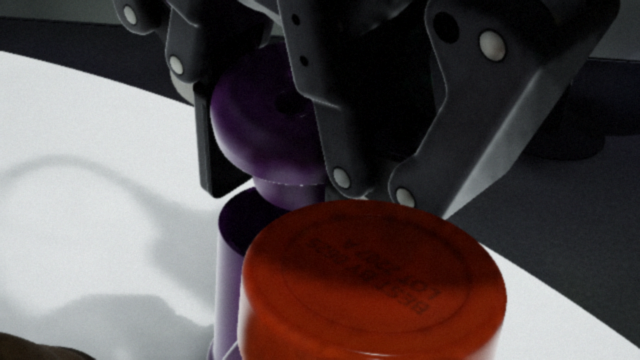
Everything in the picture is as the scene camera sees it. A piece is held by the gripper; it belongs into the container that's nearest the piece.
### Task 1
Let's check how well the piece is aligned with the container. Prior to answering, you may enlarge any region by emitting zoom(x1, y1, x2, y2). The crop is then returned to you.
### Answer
zoom(80, 0, 430, 350)
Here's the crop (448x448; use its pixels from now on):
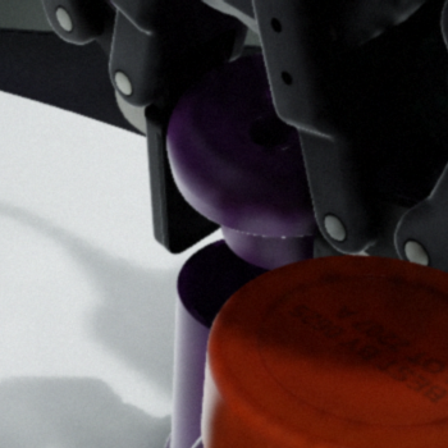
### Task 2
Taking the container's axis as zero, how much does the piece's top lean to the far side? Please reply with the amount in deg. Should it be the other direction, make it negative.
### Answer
-13
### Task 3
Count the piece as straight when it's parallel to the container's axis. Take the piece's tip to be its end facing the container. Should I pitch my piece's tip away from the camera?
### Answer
No.
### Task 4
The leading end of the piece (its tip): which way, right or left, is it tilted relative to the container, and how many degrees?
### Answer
Right, 6°
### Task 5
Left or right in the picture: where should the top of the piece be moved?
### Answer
Right
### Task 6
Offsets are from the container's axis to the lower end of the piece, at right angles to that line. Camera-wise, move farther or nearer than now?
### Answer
Nearer
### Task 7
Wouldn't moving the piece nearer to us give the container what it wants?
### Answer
Yes
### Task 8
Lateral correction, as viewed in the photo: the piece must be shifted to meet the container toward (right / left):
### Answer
Left
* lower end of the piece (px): [291, 219]
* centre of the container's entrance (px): [277, 286]
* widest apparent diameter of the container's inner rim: 186 px
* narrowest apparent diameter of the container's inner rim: 106 px
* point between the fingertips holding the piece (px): [276, 290]
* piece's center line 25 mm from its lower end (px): [286, 127]
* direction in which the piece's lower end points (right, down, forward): [0.03, 0.70, 0.71]
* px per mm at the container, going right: 4.7
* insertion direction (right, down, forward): [-0.09, 0.84, 0.53]
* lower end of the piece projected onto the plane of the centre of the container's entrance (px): [285, 283]
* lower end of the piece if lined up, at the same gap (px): [283, 221]
